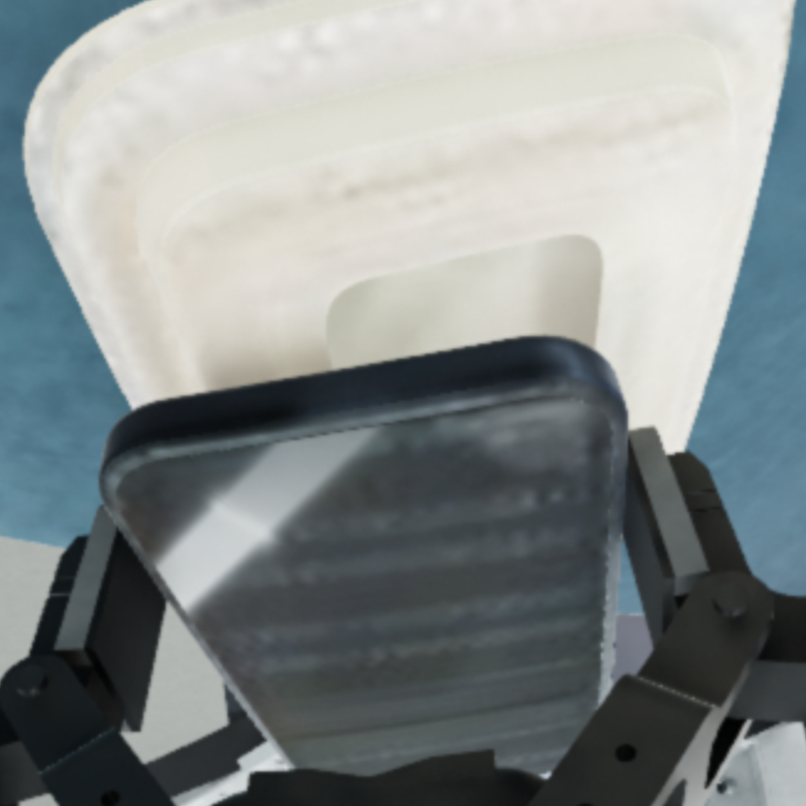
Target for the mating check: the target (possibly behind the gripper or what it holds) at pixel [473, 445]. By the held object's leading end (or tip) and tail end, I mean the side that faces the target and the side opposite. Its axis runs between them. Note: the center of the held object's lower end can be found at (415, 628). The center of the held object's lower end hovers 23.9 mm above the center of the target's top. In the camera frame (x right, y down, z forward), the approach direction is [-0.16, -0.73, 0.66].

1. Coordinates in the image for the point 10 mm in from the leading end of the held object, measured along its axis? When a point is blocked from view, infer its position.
(418, 669)
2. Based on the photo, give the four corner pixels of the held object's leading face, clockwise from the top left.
(76, 400), (617, 314), (596, 736), (313, 772)
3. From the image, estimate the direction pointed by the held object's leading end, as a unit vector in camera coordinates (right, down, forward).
[-0.02, -0.66, 0.75]
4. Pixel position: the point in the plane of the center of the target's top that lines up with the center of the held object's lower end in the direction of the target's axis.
(393, 534)
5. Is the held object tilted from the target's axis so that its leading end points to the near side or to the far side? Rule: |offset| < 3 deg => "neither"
Far side
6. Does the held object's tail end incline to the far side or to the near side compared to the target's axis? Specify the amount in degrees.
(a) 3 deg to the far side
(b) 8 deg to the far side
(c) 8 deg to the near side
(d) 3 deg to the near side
c
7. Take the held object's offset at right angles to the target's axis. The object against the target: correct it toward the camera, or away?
toward the camera
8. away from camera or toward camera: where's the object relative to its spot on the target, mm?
away from camera, 30.2 mm
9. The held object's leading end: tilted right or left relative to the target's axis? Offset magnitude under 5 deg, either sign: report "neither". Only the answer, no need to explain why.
Right
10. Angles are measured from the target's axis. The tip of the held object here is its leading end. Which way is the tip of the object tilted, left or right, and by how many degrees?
Right, 7 degrees
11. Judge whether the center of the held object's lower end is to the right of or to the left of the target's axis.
Left
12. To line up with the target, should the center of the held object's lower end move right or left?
Right
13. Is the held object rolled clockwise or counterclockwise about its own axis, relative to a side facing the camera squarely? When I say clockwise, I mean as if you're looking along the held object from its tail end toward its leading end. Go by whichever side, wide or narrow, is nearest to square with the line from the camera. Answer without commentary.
Counterclockwise
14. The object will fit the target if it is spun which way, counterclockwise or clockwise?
clockwise
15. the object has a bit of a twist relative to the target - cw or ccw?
ccw
